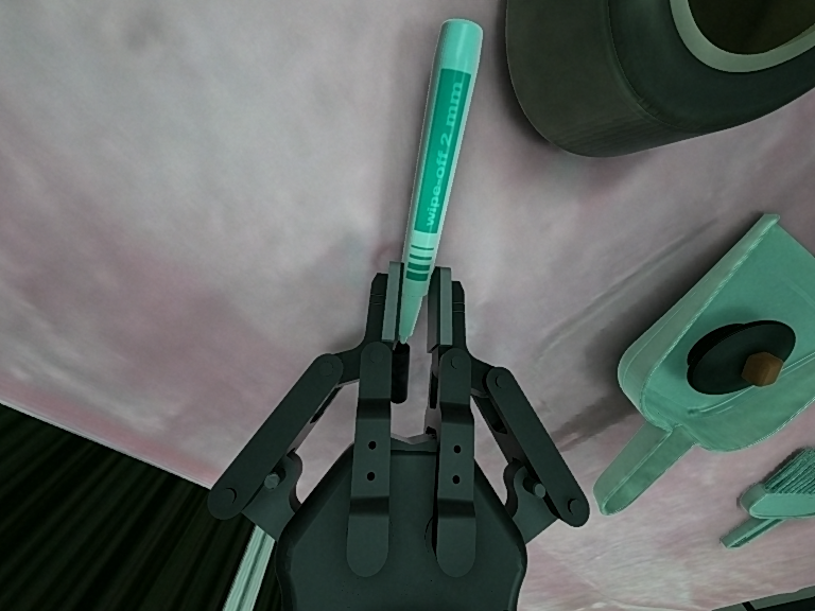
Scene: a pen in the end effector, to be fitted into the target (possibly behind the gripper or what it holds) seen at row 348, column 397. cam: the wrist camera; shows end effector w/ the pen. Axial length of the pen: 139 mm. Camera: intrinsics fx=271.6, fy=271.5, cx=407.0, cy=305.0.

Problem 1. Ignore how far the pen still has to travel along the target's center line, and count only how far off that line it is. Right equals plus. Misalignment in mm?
3.4 mm
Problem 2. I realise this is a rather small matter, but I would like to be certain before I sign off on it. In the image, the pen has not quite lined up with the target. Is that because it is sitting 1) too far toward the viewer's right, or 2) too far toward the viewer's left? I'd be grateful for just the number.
1
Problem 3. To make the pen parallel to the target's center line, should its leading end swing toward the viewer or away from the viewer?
toward
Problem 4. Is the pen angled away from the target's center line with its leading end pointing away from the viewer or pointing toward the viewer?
away
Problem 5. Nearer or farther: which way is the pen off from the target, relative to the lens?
Nearer
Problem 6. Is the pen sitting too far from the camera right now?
No
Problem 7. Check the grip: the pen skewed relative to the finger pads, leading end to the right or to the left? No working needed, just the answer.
left
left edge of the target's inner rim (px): (387, 348)
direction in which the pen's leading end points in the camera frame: [-0.16, 0.85, 0.51]
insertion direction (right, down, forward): [0.00, 0.88, 0.48]
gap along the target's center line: 6.6 mm
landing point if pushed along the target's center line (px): (402, 351)
